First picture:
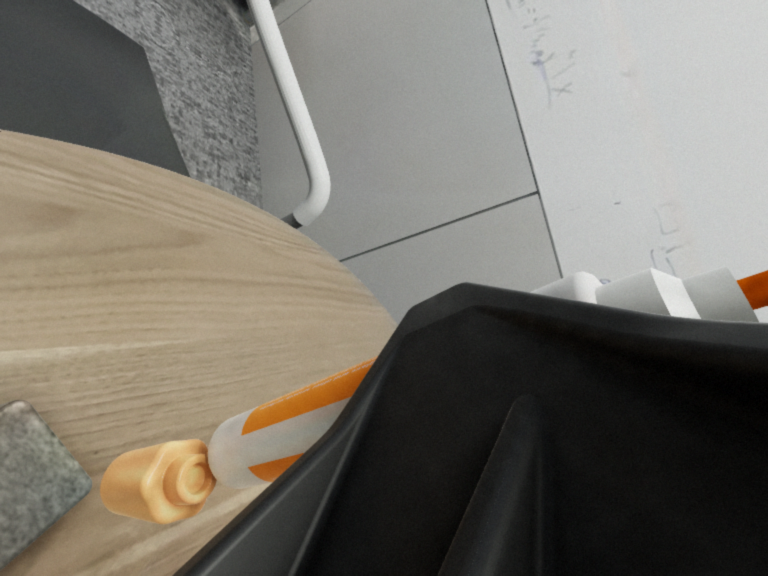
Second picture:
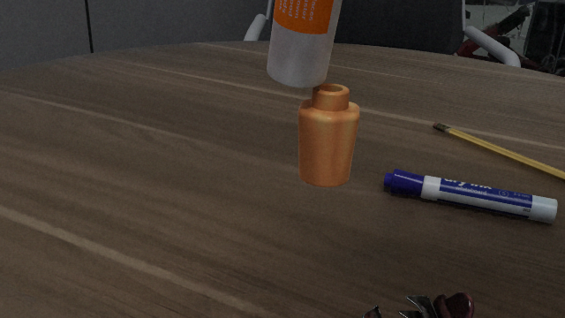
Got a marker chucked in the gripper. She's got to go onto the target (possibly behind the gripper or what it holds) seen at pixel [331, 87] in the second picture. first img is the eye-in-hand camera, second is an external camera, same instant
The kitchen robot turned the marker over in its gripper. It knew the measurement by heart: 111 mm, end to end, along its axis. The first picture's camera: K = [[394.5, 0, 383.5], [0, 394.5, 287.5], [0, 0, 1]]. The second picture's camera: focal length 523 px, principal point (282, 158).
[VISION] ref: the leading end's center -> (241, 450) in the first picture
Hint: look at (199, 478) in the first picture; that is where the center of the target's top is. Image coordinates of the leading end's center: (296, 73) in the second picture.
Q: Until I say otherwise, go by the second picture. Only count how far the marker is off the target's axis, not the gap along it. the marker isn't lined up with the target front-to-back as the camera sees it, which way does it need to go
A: forward, toward the camera
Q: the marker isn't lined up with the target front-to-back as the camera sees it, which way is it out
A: back, away from the camera
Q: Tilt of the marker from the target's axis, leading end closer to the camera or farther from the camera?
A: farther
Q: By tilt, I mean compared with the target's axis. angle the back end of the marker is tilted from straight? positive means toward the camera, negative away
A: +11.9°
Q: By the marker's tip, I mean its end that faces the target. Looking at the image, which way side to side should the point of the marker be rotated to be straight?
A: Right
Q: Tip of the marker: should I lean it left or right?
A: Right.
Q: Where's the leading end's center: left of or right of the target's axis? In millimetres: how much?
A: 10 mm left
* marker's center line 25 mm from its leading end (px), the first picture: (297, 433)
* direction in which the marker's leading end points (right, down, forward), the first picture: [-0.71, 0.39, 0.58]
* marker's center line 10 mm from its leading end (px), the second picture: (301, 41)
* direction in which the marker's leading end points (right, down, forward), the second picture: [-0.14, 0.79, 0.60]
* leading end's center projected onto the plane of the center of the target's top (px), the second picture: (295, 84)
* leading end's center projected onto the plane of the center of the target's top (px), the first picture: (232, 451)
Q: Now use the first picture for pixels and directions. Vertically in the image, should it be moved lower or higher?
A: Lower
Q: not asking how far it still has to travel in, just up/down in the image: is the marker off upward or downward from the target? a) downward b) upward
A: b
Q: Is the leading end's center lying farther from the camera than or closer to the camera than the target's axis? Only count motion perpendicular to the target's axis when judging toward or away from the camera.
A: farther
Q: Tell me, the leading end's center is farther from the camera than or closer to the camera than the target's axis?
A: farther
